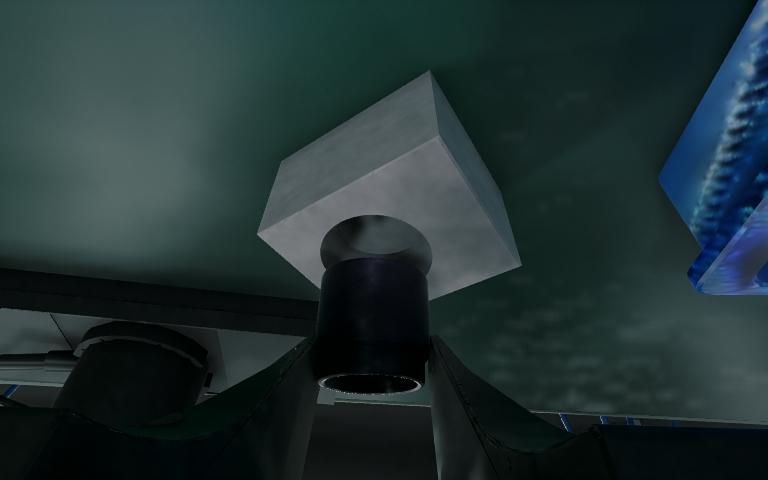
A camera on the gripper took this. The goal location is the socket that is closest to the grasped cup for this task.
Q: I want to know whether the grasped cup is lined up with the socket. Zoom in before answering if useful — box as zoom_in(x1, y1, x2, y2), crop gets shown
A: zoom_in(250, 210, 500, 460)
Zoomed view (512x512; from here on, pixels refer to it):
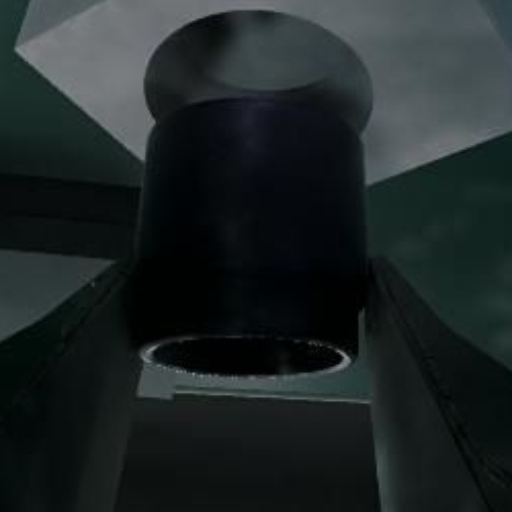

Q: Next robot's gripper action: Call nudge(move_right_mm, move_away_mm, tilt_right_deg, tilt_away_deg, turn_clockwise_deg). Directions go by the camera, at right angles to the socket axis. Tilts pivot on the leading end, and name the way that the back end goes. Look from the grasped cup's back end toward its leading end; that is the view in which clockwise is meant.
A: nudge(0.1, -5.8, -1, -17, 0)

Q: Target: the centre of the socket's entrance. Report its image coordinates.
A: (259, 98)

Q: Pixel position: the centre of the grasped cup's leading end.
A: (256, 144)

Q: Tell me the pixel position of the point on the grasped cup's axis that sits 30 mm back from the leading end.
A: (251, 319)

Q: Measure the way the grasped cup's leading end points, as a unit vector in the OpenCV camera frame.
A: [0.02, -0.87, 0.50]

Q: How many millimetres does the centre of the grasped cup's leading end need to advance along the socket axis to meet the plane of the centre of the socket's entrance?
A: 5.4 mm

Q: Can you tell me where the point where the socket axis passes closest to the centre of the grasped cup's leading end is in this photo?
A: (258, 121)

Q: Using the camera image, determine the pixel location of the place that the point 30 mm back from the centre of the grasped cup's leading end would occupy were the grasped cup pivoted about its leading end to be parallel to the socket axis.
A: (249, 297)

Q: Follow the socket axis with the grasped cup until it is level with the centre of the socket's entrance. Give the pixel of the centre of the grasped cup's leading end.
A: (257, 121)
